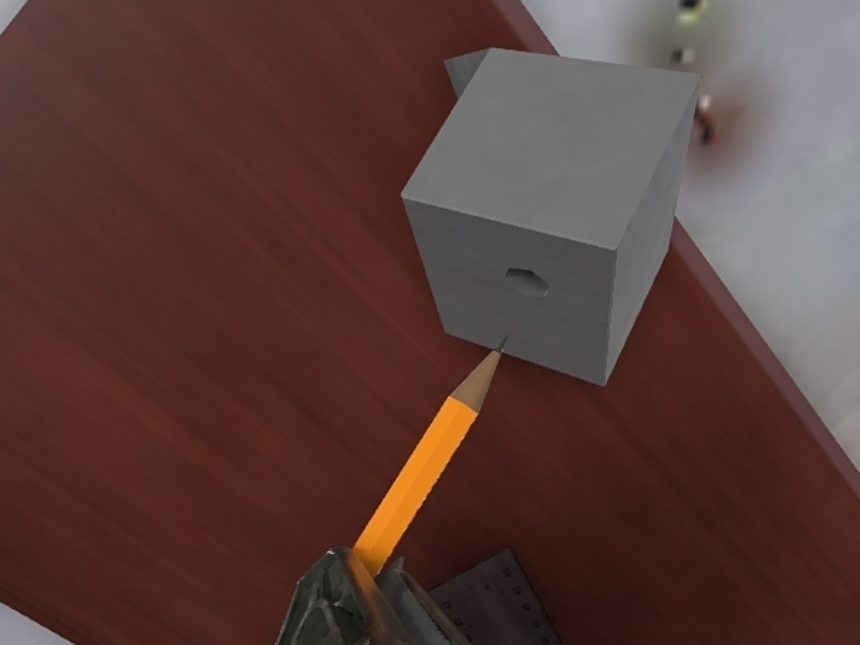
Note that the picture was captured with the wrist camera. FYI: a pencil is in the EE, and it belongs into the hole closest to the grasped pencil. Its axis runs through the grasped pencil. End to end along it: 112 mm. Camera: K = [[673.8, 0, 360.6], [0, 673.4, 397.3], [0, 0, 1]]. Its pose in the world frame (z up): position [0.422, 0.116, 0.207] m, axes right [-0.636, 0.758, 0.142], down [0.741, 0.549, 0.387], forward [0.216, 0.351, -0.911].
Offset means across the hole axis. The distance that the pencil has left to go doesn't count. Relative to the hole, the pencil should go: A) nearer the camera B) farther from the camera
A
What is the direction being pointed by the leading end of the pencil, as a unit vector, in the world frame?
[-0.95, -0.03, -0.30]
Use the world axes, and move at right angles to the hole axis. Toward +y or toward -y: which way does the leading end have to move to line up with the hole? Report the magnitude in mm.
-y, 2.4 mm
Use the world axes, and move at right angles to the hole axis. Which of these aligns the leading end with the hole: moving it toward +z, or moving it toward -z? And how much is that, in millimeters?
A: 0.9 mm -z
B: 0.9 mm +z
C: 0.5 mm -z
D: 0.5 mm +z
B
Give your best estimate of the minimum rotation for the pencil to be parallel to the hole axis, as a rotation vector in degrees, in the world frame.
[1, -12, -2]
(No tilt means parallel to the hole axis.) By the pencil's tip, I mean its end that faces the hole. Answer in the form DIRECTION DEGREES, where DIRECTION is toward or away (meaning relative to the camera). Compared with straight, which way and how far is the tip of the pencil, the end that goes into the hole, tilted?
toward 12
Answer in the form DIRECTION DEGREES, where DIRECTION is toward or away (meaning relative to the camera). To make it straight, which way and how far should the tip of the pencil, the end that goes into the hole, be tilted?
away 12
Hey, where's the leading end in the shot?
(507, 336)
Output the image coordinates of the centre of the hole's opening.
(526, 282)
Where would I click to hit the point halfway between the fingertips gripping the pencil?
(355, 576)
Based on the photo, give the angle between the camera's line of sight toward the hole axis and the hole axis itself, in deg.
60 deg
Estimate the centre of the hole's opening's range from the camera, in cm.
14.6 cm
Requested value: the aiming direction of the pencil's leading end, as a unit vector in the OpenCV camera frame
[0.54, -0.84, 0.05]
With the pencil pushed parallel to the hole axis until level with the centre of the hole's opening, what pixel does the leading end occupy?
(531, 290)
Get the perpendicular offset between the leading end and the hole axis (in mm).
2.6 mm
